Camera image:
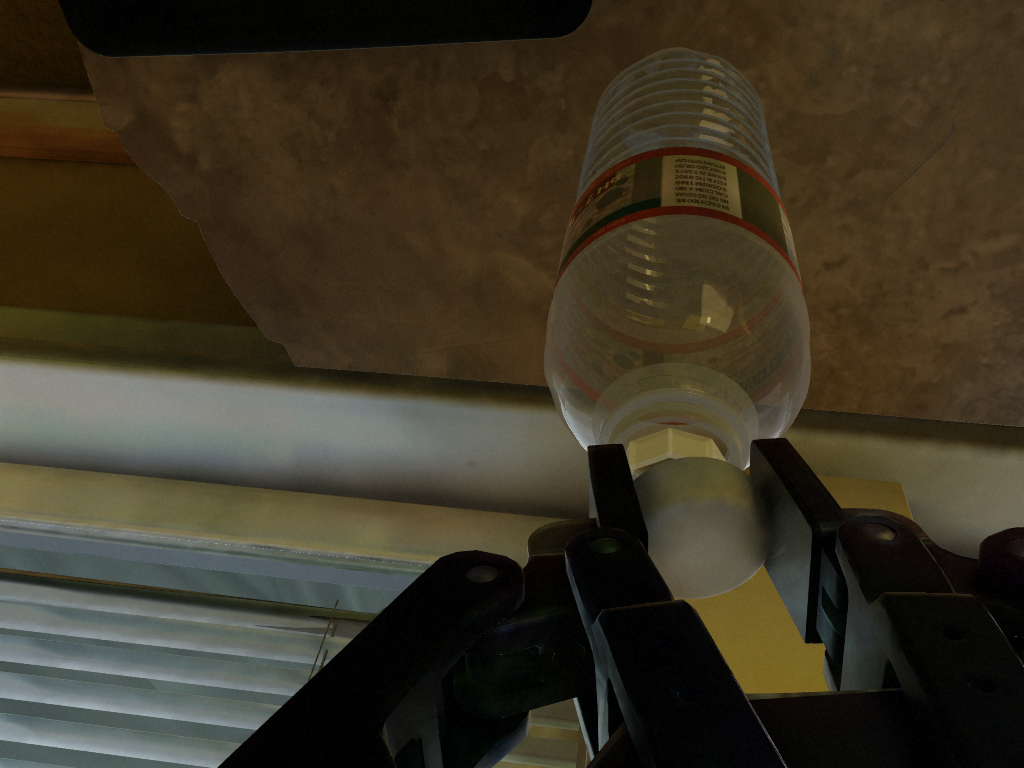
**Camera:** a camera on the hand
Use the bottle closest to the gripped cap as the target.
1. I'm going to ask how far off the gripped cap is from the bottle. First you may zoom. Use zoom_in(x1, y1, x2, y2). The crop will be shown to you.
zoom_in(590, 370, 840, 620)
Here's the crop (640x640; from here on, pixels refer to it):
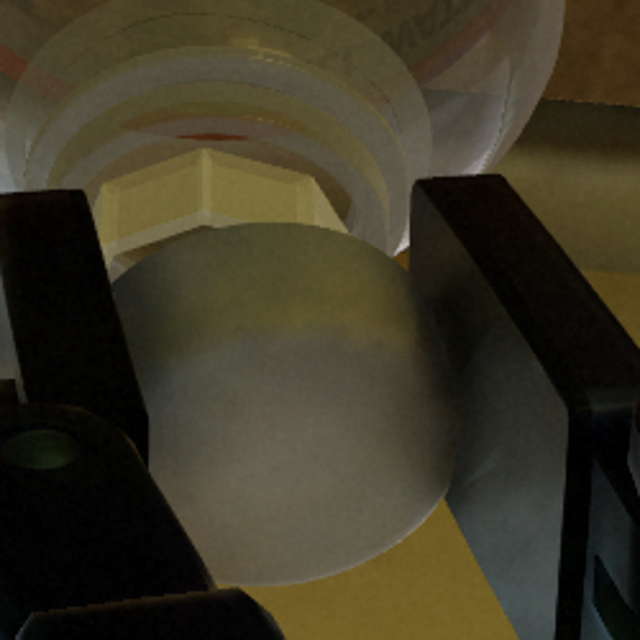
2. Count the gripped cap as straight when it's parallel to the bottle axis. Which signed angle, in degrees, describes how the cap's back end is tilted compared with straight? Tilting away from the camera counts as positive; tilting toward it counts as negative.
-5°
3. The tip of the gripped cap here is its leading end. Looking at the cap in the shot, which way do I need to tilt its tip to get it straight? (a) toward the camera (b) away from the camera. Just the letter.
a
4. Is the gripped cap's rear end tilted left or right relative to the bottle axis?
right
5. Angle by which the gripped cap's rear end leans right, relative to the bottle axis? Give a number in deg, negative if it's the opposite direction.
9
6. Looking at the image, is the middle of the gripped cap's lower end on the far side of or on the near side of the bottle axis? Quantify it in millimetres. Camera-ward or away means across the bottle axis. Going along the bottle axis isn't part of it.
near side, 0.5 mm
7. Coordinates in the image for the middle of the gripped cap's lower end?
(251, 365)
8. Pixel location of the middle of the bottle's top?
(213, 317)
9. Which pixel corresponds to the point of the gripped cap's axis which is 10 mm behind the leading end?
(274, 456)
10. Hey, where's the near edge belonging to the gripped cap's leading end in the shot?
(249, 219)
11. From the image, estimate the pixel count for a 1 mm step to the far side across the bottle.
9.0
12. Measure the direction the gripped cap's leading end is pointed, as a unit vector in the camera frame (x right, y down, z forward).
[0.00, -0.54, 0.84]
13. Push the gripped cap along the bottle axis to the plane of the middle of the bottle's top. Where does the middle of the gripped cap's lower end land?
(251, 314)
